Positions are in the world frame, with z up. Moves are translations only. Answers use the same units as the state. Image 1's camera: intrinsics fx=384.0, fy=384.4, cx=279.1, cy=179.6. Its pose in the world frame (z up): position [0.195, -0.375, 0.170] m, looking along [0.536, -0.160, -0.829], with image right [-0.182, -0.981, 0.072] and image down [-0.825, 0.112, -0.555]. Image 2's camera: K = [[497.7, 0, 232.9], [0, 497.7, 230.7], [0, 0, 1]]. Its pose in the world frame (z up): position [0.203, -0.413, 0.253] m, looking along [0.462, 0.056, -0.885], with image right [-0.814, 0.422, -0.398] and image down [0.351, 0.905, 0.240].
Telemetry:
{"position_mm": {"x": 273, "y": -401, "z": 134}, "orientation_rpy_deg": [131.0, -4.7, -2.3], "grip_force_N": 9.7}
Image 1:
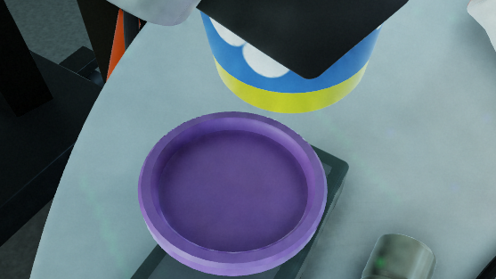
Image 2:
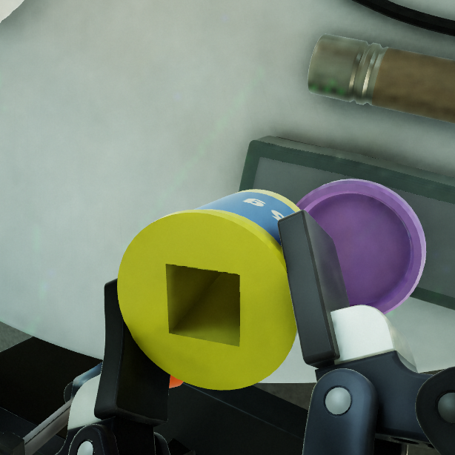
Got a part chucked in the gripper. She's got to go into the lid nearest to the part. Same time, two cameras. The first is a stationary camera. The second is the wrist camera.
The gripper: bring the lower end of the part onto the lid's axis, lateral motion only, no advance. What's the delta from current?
{"x": -19, "y": 17, "z": 0}

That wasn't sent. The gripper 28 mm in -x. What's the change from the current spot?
{"x": -28, "y": 0, "z": 0}
